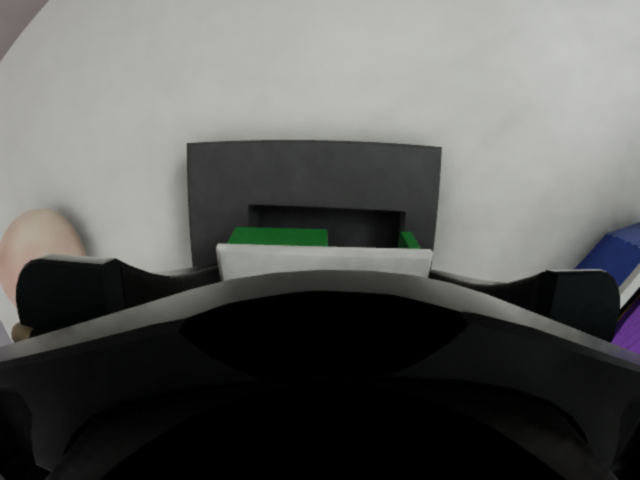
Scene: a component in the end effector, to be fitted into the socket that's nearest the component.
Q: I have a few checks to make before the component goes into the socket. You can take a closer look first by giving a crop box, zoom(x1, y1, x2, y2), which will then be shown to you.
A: zoom(210, 110, 510, 410)
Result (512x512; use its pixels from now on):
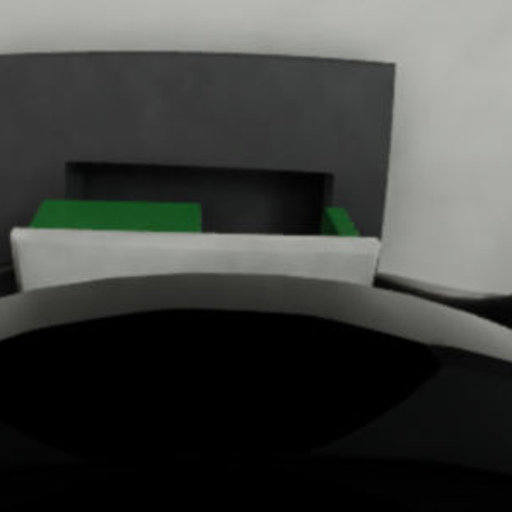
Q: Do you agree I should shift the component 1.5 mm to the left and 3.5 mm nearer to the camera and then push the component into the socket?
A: Not yet. Tilt the component's tail end 9° to the left and 9° nearer to the camera, pivoting on its leading end. Then make that move, and push it straight in.
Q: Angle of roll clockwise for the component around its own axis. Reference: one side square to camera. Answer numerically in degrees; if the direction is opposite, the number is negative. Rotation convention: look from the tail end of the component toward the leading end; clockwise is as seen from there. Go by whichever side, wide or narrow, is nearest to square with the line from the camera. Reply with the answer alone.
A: +2
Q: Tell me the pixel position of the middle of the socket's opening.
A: [193, 270]
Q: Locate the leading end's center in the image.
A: [190, 305]
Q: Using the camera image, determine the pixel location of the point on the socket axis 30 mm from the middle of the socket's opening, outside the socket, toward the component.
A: [175, 327]
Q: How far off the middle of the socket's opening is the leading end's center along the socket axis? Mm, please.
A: 10.7 mm
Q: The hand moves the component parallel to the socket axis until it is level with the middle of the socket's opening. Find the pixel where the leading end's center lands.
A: [196, 286]
